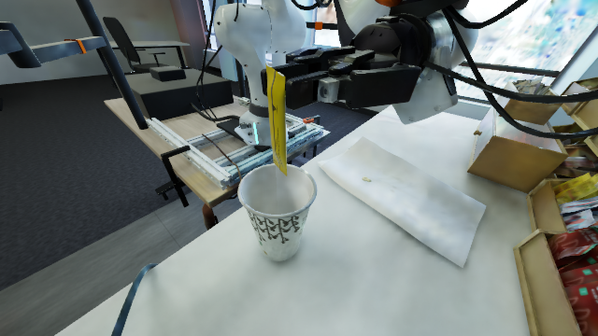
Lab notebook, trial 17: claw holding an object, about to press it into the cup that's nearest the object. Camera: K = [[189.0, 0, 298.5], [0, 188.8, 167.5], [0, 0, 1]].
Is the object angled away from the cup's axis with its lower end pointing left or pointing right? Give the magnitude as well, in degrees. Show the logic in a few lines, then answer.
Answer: Lower end at [279, 169]
50 mm back along its center line: [277, 128]
If it were straight, that would be at [278, 127]
The difference has a component of 1.6 px left
At about 1.08 px/mm, that's 1.6 / 1.08 = 1.5 mm
Its rear end leans asin(1.5 / 50) = 2° that way, so its lower end points right
So: 2 degrees right
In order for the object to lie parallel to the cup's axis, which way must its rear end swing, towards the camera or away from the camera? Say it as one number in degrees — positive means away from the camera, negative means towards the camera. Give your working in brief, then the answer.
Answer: If it were straight, the object would be seen about 53° from end-on
It's seen about 50° from end-on
Its rear end leans 53 - 50 = 3° towards the camera, so its lower end points away from the camera
So: 3
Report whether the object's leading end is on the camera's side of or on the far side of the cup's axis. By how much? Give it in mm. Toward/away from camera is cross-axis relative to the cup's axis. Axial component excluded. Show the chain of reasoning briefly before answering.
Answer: Lower end at [279, 169], cup at [278, 186]
Gap along the axis ≈ 21.0 mm
Pushed straight in, it lands at [280, 183]
Its miss has a component of 2.1 px away from the camera
Scale that way ≈ 0.58 px/mm
Offset = 2.1 / 0.58 = 3.6 mm
So: 3.6 mm to the far side
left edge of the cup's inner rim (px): [241, 187]
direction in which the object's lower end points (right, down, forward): [-0.02, 0.77, 0.64]
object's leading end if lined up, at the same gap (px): [277, 171]
